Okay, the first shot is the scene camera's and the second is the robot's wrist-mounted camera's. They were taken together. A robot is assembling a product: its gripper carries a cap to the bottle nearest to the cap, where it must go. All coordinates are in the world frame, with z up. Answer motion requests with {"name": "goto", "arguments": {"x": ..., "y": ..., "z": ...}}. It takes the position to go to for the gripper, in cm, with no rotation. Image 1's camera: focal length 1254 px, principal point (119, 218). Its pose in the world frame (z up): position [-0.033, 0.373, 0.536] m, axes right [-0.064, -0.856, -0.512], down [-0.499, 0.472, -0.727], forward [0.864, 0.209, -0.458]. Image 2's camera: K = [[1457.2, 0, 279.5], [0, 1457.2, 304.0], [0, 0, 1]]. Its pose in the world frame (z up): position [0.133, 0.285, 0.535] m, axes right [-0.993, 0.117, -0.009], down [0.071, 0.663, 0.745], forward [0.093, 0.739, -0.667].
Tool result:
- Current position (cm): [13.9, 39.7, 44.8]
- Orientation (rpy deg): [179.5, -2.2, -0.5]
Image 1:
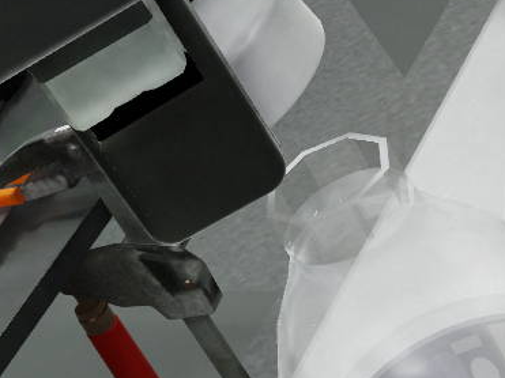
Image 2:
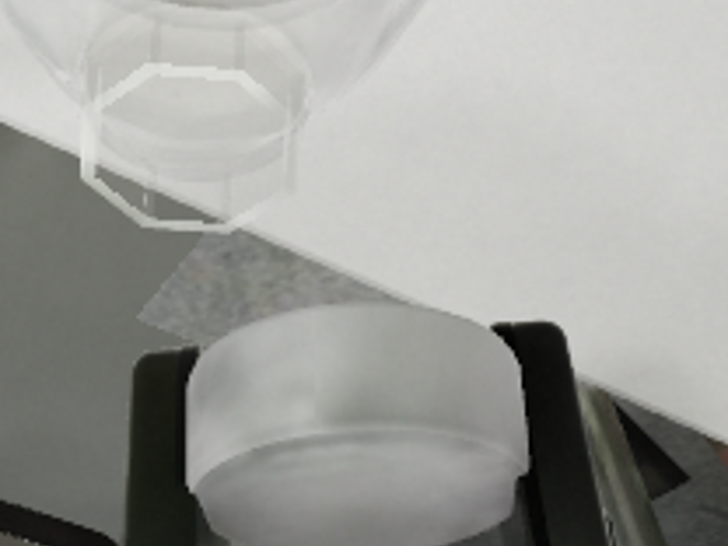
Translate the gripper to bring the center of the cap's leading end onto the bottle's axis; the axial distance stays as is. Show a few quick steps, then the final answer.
Now at [13.9, 39.7, 44.8]
Move by [1.6, -0.2, 0.0]
x: 13.9 + 1.6 = 15.5
y: 39.7 - 0.2 = 39.5
z: 44.8 + 0.0 = 44.8
=> {"name": "goto", "arguments": {"x": 15.5, "y": 39.5, "z": 44.8}}
